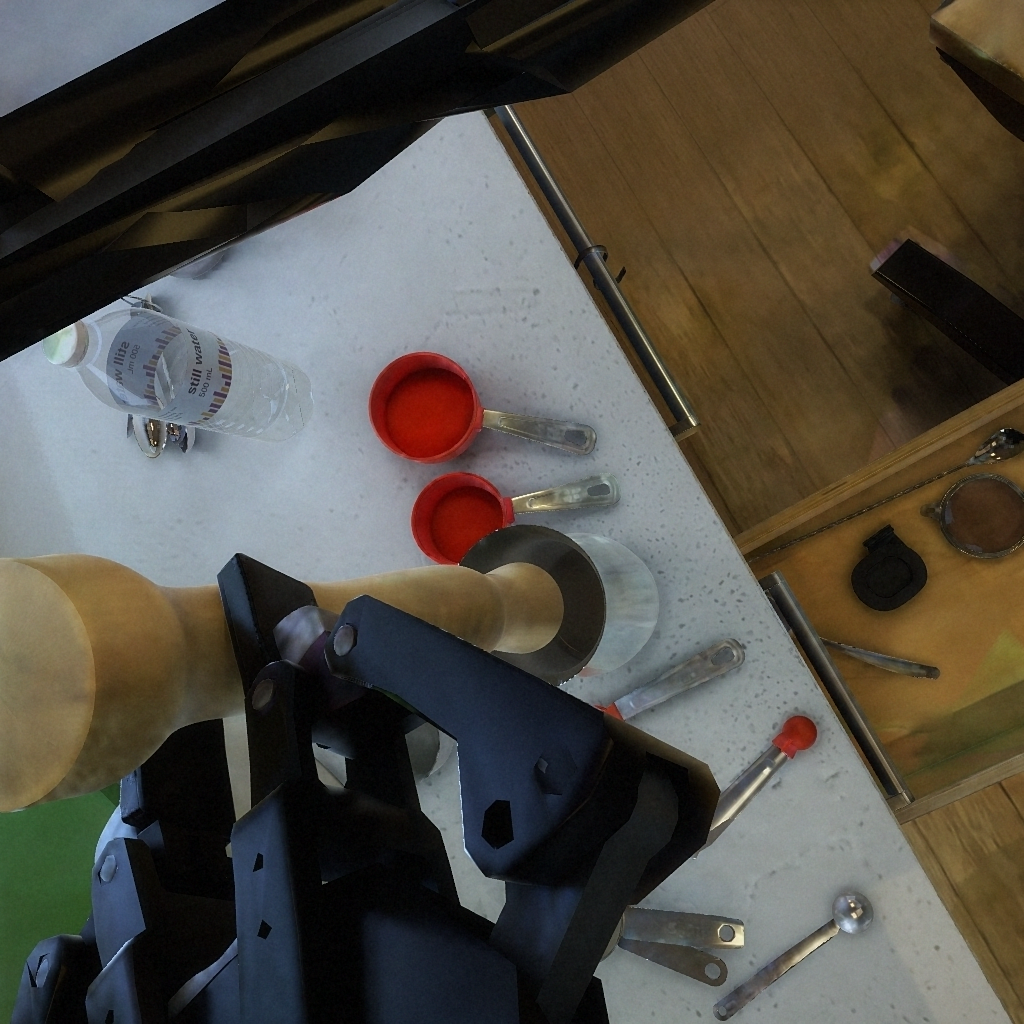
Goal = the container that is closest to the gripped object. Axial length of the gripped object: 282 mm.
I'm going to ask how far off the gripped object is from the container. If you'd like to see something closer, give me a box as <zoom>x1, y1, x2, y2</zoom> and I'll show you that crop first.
<zoom>380, 430, 670, 720</zoom>
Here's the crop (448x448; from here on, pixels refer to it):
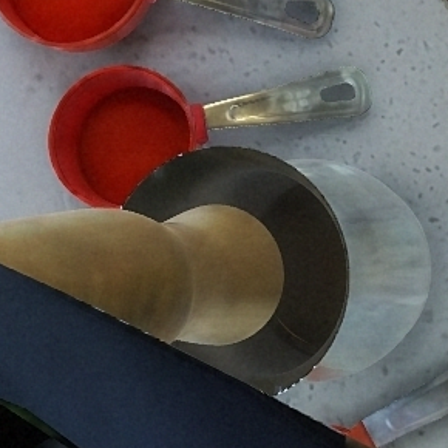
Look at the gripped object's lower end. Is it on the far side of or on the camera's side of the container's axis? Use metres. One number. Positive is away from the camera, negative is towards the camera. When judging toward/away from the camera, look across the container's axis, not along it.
0.0001
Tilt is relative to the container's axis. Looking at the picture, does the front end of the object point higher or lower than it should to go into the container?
higher
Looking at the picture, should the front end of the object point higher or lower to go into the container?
lower
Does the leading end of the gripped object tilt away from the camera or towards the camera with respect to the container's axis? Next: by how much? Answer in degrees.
2° away
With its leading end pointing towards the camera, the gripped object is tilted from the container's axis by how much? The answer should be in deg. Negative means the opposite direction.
-2
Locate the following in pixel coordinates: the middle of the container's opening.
(223, 274)
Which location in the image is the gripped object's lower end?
(217, 274)
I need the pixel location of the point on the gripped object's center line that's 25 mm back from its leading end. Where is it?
(192, 278)
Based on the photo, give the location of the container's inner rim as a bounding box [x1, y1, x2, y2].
[106, 148, 347, 402]
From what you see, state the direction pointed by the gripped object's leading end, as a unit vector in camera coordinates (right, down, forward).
[0.30, 0.06, 0.95]
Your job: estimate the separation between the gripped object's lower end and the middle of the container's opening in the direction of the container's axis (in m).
0.0057
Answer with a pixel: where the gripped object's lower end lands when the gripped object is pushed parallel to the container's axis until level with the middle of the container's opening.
(223, 273)
